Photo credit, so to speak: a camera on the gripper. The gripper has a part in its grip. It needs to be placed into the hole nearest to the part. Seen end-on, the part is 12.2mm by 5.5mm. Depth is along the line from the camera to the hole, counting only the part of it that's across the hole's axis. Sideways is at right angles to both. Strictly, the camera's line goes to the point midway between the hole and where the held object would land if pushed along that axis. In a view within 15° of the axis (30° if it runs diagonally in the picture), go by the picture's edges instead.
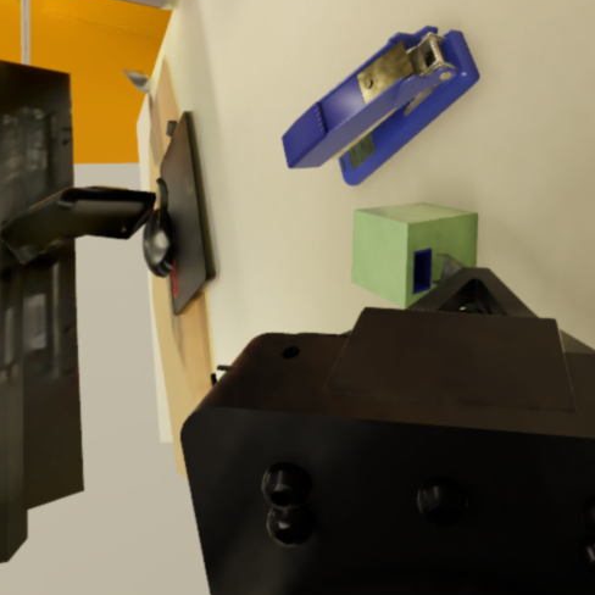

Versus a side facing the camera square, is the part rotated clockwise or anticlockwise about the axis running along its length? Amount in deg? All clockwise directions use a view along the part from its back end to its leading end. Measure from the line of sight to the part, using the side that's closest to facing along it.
Anticlockwise, 26 degrees
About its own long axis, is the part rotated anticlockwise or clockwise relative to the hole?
Clockwise
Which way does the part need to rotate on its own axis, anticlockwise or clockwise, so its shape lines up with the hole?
Anticlockwise
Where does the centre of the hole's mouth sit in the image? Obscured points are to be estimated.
[422, 270]
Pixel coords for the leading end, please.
[438, 267]
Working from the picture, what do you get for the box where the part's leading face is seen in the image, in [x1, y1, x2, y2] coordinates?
[429, 253, 447, 281]
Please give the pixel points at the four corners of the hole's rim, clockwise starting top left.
[415, 254], [430, 251], [429, 286], [414, 291]
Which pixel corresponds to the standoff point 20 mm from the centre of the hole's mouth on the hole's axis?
[455, 283]
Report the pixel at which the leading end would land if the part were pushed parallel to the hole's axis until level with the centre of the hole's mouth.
[426, 263]
